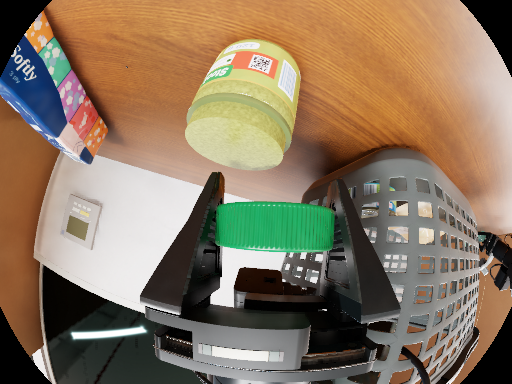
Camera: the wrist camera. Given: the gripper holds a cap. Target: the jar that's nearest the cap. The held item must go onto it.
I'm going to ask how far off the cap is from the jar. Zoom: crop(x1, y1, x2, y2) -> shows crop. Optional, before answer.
crop(60, 0, 350, 290)
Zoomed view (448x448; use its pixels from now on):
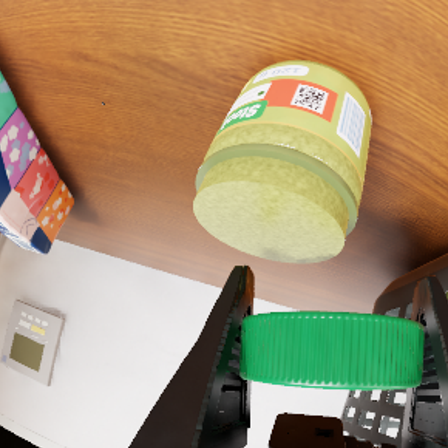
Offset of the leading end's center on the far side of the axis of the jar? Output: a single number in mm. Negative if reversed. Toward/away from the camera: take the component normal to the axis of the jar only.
+6.7
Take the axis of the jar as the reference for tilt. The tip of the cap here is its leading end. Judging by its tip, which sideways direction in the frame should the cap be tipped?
Right
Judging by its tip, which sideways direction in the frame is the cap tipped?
Left
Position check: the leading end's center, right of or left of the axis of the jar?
Right
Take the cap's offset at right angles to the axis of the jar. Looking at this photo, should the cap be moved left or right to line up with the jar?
It should be moved left.
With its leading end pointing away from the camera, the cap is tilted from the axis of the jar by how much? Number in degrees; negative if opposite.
-3
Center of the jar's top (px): x=266, y=230
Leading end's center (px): x=332, y=327
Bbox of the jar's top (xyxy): [192, 181, 344, 263]
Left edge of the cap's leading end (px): x=242, y=321
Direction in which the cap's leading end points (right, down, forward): [0.06, -0.97, 0.22]
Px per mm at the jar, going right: 2.6
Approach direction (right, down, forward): [0.20, -0.94, 0.28]
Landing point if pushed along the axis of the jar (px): x=345, y=256
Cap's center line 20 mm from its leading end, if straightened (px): x=322, y=381
